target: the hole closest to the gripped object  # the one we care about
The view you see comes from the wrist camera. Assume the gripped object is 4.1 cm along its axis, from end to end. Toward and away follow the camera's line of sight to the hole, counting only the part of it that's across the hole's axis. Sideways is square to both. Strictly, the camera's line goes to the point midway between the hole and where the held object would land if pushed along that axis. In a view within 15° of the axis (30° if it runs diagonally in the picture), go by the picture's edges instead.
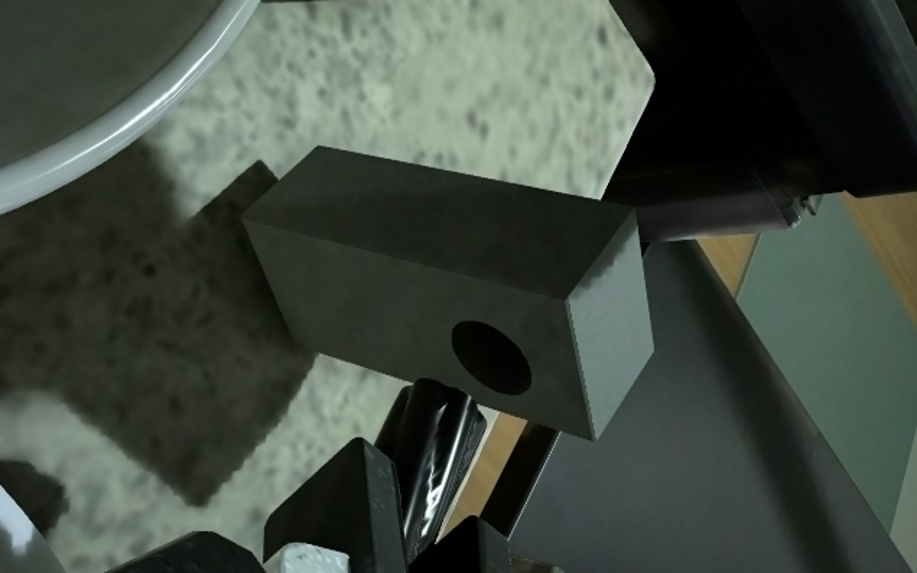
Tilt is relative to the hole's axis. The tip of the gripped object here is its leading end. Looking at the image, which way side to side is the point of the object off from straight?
Left
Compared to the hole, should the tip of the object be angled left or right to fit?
Right.
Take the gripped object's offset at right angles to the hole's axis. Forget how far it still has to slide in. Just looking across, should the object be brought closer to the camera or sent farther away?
farther away
